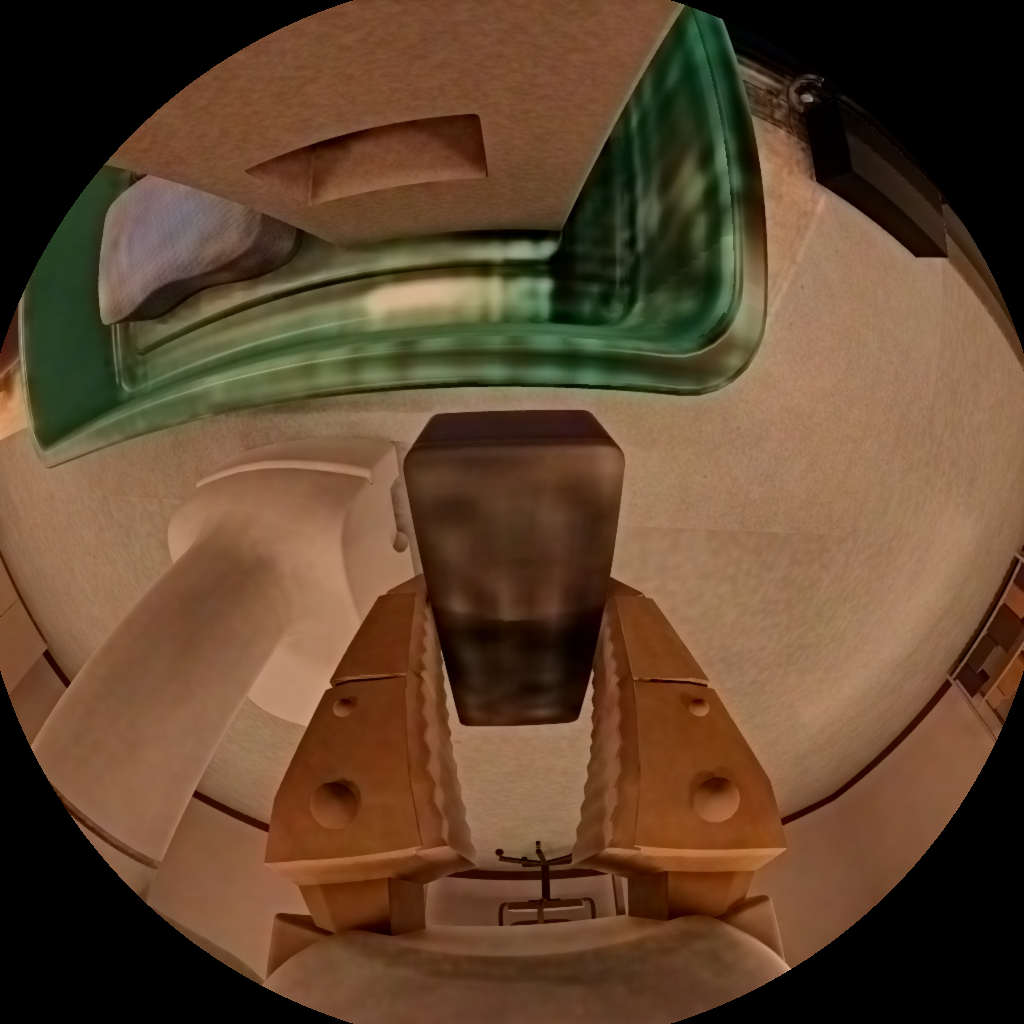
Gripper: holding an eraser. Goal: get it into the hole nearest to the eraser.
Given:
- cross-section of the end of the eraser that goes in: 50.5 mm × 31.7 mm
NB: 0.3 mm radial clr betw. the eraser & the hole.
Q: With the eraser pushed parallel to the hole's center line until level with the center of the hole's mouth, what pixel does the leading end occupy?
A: [512, 165]
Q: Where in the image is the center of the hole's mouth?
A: [373, 163]
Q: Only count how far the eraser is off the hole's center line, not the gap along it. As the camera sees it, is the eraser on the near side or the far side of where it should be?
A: the far side
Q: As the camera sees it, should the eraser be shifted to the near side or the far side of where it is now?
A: the near side
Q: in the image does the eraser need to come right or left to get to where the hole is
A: left
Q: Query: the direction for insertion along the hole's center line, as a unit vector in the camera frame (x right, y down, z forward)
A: [0.00, -0.90, -0.43]
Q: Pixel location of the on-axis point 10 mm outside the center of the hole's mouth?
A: [371, 198]
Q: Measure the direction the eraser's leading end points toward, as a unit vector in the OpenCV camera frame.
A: [-0.02, -0.86, -0.51]
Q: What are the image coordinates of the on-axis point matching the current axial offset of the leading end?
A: [379, 436]
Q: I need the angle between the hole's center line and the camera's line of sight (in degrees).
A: 61
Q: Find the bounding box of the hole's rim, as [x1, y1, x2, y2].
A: [242, 113, 488, 206]
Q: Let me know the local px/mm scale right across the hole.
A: 4.3
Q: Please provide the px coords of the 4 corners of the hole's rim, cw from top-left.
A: [242, 171], [479, 113], [488, 177], [309, 206]
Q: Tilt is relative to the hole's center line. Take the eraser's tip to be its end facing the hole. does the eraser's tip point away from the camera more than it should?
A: no
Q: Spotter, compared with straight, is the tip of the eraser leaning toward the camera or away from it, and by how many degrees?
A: Toward the camera, 4°
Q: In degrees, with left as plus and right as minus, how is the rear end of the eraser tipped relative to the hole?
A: -2°
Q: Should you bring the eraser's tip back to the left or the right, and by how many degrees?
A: The right, 2°
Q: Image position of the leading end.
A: [512, 425]
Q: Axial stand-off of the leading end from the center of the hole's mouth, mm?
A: 68.1 mm
